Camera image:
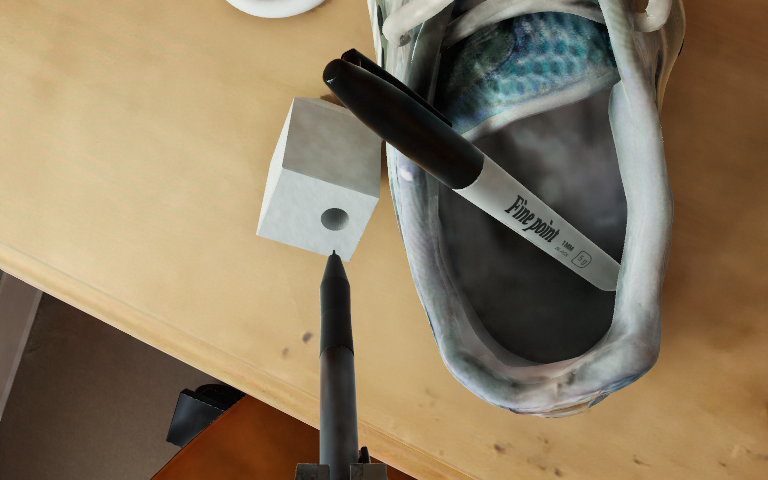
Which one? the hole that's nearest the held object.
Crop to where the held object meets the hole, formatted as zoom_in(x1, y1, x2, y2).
zoom_in(280, 190, 430, 340)
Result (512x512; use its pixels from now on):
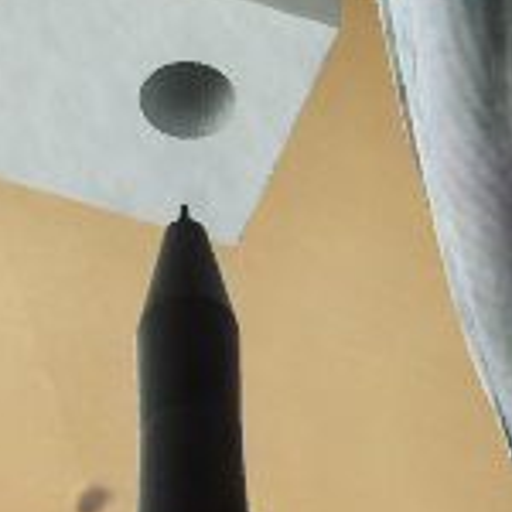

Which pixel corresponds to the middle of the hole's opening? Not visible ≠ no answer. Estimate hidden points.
[187, 100]

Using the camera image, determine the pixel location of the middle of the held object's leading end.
[183, 205]

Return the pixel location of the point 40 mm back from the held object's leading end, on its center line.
[199, 484]

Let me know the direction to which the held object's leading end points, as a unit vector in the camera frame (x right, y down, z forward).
[-0.08, -0.54, 0.84]

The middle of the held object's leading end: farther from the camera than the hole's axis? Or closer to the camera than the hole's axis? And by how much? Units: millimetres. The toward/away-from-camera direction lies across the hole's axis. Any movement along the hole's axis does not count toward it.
farther, 2.3 mm

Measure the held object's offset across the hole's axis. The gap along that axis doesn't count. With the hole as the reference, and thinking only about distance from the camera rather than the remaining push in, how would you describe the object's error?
Further from the camera than the target

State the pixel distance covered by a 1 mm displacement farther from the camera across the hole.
8.5

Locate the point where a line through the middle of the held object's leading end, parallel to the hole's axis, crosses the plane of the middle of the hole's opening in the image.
[191, 120]

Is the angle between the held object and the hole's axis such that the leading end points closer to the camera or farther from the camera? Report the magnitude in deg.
farther, 6°

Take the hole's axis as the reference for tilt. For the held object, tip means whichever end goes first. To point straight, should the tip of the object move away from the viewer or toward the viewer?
toward

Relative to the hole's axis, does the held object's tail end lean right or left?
right

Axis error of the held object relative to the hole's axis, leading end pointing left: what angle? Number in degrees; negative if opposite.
4

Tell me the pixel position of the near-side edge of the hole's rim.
[191, 61]

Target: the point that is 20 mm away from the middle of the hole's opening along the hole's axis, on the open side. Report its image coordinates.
[175, 239]
